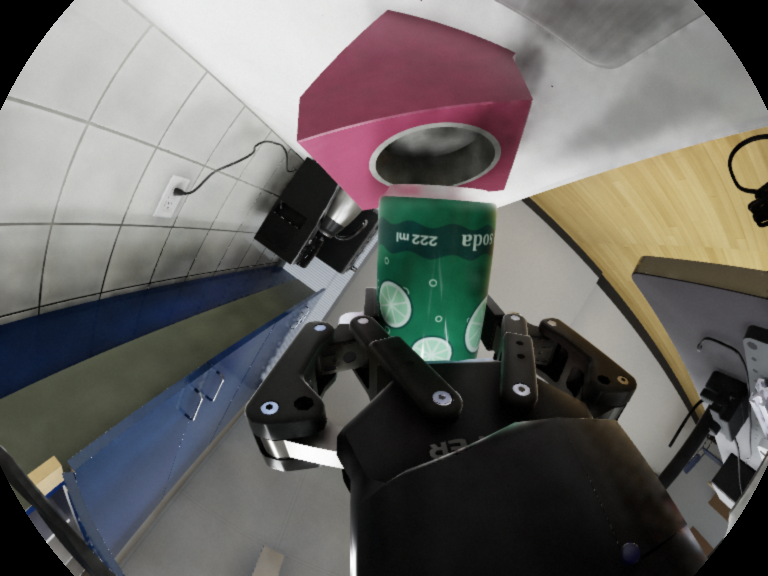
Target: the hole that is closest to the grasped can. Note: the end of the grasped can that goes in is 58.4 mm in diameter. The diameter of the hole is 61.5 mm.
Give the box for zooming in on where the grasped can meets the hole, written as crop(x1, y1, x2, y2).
crop(270, 50, 700, 480)
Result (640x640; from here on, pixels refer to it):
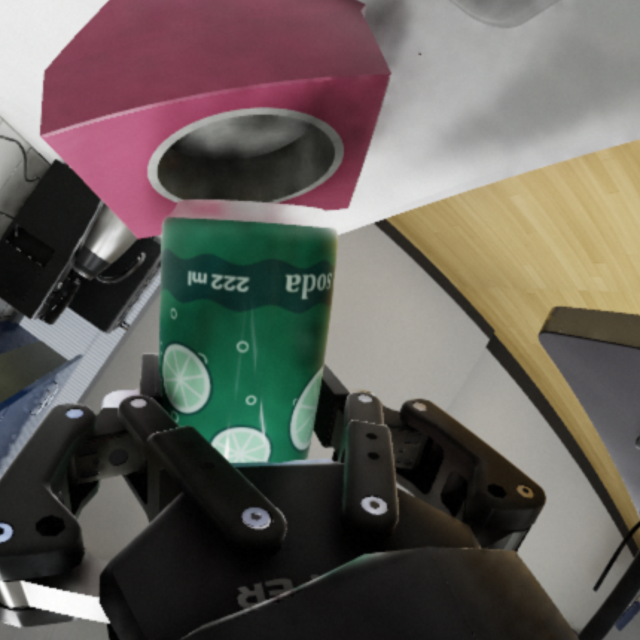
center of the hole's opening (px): [247, 168]
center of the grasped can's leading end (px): [251, 203]
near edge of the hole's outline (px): [237, 116]
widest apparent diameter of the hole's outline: 179 px
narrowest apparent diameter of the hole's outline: 89 px
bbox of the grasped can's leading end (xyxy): [177, 198, 325, 209]
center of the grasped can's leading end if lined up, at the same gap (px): [253, 204]
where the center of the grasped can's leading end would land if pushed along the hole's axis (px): [244, 167]
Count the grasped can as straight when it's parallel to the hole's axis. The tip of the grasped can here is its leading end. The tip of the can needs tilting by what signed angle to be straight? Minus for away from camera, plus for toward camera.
-23°
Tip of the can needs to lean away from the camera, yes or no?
Yes
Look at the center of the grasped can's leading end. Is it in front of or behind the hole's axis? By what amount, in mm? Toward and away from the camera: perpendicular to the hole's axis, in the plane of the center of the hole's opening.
in front, 1 mm
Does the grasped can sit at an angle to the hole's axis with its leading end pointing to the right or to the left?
right
